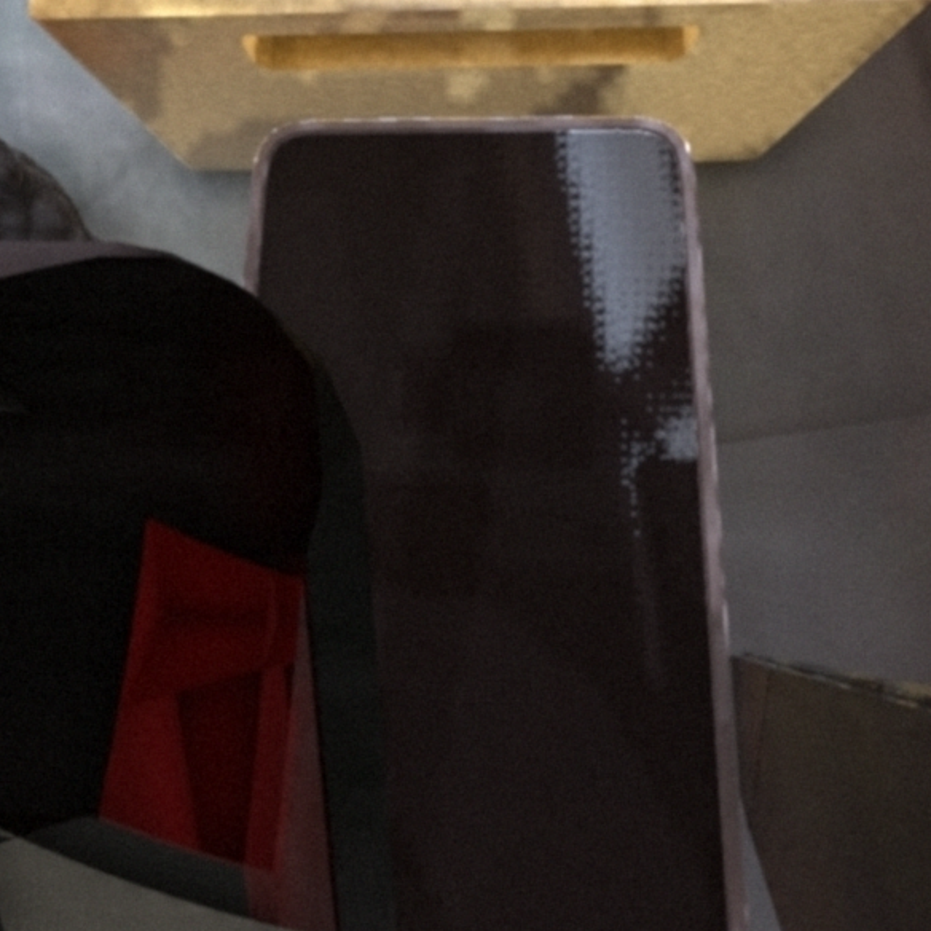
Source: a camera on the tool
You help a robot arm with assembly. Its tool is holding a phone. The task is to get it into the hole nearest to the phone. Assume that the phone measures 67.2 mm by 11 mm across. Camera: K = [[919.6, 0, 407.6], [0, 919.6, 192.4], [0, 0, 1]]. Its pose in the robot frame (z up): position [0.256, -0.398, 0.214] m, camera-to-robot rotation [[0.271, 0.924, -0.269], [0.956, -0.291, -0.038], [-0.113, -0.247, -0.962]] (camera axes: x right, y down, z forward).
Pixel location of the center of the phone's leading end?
[469, 127]

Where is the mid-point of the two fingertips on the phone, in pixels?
[463, 629]

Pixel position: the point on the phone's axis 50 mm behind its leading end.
[466, 454]

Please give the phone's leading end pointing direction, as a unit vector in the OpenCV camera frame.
[0.03, -0.95, 0.31]

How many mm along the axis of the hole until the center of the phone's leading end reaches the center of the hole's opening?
12 mm

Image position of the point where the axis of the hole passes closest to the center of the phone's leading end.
[468, 123]

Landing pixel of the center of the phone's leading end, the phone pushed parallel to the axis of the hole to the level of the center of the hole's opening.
[468, 54]

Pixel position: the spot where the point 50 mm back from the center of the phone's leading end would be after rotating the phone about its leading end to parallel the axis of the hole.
[474, 454]

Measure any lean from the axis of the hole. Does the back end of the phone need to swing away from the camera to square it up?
Yes

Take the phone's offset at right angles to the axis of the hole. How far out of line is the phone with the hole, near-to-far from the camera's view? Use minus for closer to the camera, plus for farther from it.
+2 mm

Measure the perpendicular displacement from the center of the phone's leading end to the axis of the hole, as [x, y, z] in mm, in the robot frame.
[0.0, 0.0, 2.0]

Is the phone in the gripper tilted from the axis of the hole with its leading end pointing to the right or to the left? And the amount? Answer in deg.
right, 1°

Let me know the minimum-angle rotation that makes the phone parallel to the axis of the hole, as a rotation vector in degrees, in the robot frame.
[1, 4, 1]

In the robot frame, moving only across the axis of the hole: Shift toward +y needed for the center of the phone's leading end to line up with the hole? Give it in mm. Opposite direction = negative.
0

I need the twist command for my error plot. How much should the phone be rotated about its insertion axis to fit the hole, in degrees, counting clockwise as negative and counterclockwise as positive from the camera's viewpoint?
-3°

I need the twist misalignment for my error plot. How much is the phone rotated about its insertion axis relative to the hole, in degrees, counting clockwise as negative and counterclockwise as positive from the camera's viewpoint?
3°

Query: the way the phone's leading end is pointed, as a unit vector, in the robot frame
[-0.95, 0.29, -0.07]
